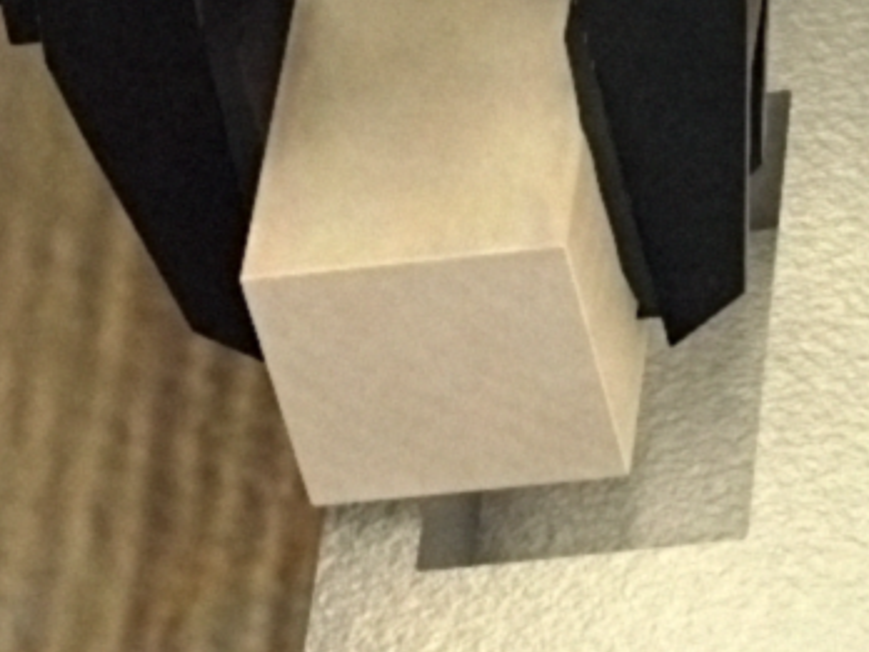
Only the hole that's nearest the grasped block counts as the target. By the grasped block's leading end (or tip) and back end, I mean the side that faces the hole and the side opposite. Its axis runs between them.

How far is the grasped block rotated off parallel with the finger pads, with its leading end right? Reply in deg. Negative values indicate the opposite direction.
1

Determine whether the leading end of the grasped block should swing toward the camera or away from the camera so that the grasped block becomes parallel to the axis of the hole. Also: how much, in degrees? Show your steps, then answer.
Leading end at [505, 271]
20 mm back along its center line: [460, 110]
If it were straight, that would be at [461, 111]
The difference has a component of 1.0 px away from the camera
At about 6.79 px/mm, that's 1.0 / 6.79 = 0.1 mm
Its back end leans asin(0.1 / 20) = 0° that way
=> 0°

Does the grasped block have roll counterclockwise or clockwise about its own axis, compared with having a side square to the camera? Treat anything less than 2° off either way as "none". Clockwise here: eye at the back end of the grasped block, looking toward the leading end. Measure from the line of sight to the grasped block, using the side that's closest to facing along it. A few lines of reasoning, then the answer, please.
Across its leading end, its midline runs from [351, 284] to [660, 257]
Square to the camera, that would run from [352, 313] to [658, 229]
So it's rolled about 16° clockwise
=> clockwise

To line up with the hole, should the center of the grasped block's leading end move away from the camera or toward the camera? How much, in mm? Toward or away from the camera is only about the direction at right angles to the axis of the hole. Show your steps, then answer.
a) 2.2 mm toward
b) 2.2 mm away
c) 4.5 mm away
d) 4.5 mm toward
Leading end at [505, 271], hole at [608, 324]
Gap along the axis ≈ 5.8 mm
Pushed straight in, it lands at [517, 316]
Its miss has a component of 30.9 px away from the camera
Scale that way ≈ 6.9 px/mm
Offset = 30.9 / 6.9 = 4.5 mm
=> d

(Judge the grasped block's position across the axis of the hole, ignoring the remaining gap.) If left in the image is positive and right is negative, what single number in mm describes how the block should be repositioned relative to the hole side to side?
-8.1 mm

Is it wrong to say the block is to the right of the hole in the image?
Yes

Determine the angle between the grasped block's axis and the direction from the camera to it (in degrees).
50°

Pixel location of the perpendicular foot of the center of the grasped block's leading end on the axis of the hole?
[596, 278]
